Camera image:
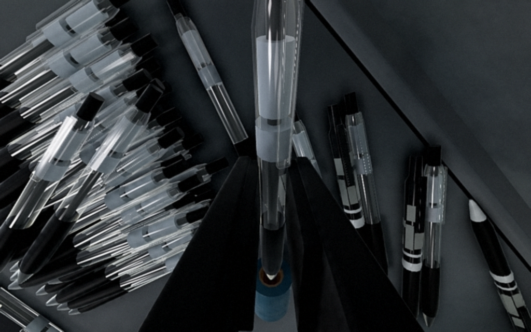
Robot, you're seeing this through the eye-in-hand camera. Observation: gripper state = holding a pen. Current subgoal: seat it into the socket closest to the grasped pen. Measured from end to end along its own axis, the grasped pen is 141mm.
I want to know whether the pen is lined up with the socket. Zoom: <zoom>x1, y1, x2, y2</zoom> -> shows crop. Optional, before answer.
<zoom>220, 230, 320, 330</zoom>
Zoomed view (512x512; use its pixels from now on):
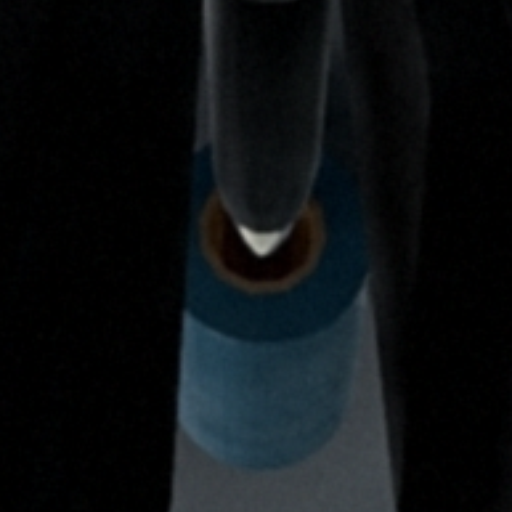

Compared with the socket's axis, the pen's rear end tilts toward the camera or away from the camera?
Toward

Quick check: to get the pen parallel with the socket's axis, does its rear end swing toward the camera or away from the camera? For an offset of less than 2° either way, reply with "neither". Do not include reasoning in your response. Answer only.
Away

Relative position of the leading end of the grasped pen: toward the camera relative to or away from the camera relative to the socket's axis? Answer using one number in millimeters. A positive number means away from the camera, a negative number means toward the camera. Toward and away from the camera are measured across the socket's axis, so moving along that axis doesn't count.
-2.8

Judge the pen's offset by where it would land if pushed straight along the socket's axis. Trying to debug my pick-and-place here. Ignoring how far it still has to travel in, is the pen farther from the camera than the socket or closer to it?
Closer
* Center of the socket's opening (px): (262, 228)
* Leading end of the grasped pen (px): (263, 245)
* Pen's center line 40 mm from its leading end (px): (266, 59)
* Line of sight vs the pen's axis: 22°
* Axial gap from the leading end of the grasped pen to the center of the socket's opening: 1.6 mm
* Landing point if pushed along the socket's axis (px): (263, 252)
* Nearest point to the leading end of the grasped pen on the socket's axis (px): (262, 221)
